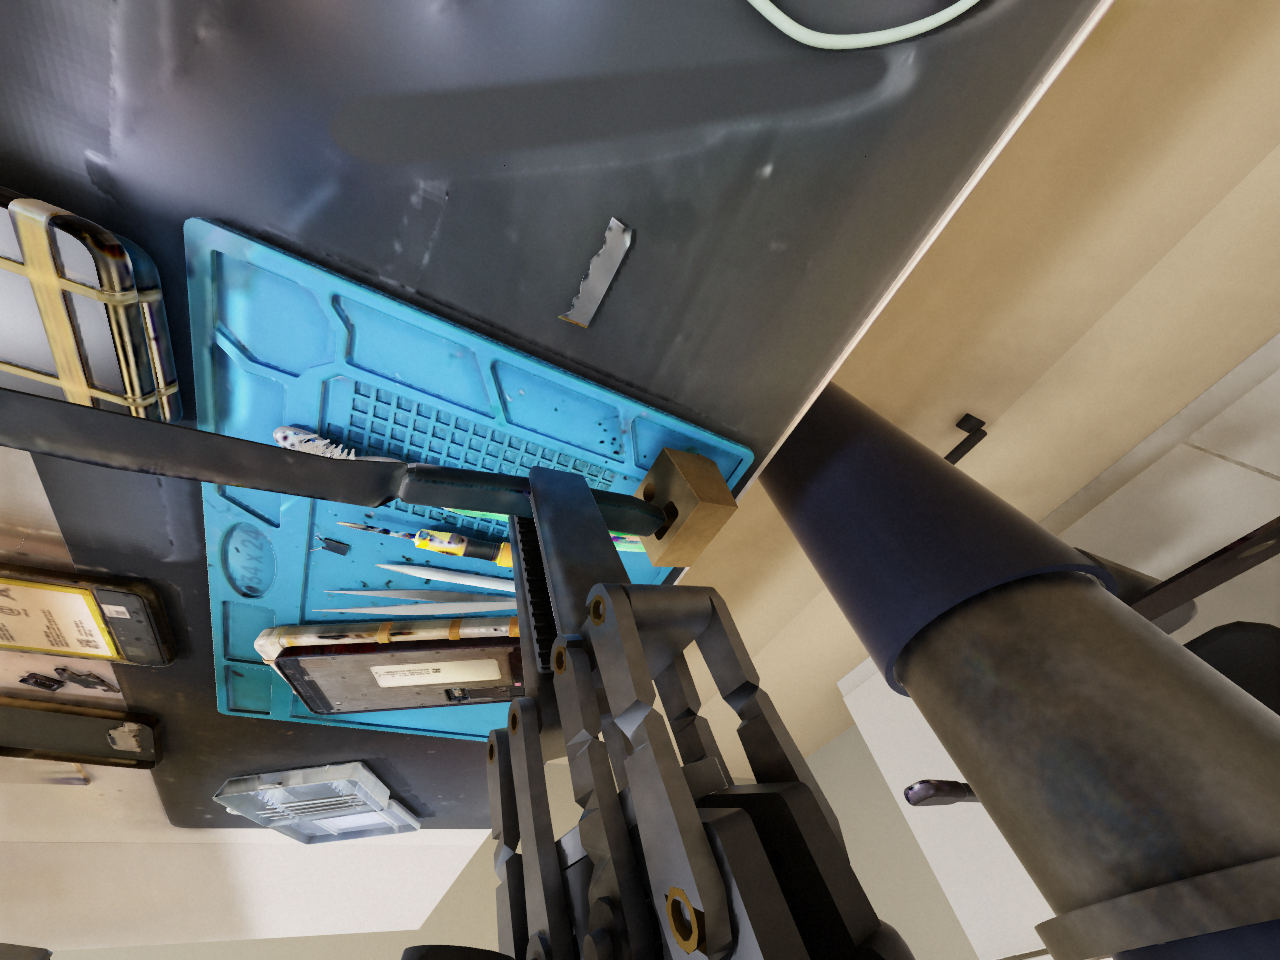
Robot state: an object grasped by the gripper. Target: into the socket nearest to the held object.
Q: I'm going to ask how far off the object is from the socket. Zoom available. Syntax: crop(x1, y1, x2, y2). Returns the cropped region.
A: crop(600, 470, 720, 590)
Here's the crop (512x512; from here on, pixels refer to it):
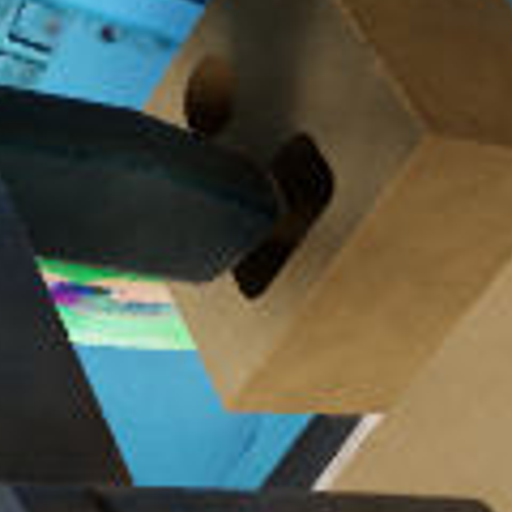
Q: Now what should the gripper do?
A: Swing the object's rear end 2.8° down in the image and 2.0° closer to the camera, pivoting on its leading end. Turn it 2.4° counterclockwise, as seen from its rear end. Shift the object 2 mm closer to the camera. Then push it straight in.
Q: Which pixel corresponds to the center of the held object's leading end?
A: (258, 216)
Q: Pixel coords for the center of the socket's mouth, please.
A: (275, 216)
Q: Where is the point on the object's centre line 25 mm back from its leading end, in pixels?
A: (57, 182)
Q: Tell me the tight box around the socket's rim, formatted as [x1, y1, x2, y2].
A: [221, 131, 334, 300]
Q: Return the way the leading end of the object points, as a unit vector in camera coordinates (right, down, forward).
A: [0.83, 0.19, 0.53]
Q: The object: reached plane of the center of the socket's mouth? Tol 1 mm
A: yes
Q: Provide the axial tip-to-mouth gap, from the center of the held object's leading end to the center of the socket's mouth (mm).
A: 1 mm
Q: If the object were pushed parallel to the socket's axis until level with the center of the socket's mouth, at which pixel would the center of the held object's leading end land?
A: (264, 217)
